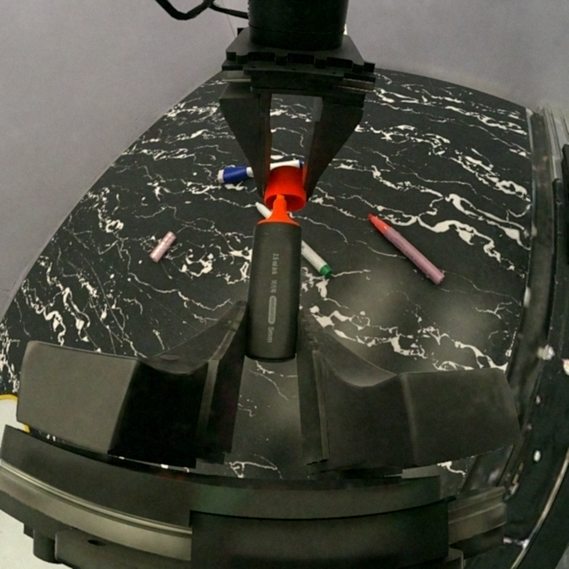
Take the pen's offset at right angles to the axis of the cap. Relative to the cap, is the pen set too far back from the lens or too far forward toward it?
Too far forward toward the lens, 10.1 mm.
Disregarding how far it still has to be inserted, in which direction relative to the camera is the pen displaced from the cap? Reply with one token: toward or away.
toward
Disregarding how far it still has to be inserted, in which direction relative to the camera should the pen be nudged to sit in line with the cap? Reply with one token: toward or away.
away
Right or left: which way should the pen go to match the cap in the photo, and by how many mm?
Right, 3.1 mm
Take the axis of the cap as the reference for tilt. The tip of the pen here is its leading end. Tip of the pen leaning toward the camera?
Yes
